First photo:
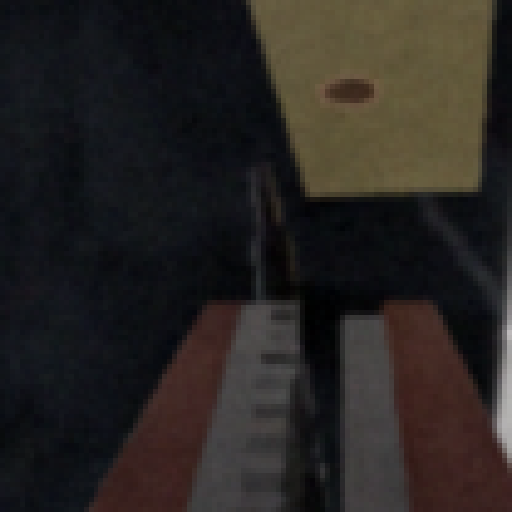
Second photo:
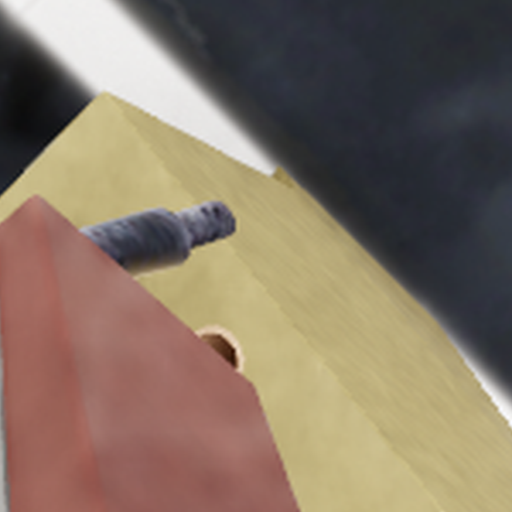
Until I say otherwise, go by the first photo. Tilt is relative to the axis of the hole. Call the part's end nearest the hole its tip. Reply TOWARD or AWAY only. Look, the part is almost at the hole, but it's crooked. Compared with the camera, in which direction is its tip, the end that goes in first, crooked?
AWAY
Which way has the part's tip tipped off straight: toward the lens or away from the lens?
Away from the lens, by 19.2°.
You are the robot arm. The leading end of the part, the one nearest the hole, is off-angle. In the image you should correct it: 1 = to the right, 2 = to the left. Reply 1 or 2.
1
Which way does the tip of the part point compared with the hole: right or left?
Left
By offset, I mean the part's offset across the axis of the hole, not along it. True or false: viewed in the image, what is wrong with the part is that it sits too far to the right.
False
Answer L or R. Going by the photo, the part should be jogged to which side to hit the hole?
R
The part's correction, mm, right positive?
8.7 mm
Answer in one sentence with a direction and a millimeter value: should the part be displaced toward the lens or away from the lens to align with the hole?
It should be displaced 6.5 mm toward the lens.
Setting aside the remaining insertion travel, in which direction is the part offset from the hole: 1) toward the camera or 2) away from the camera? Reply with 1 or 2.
2
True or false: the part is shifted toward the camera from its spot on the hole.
False
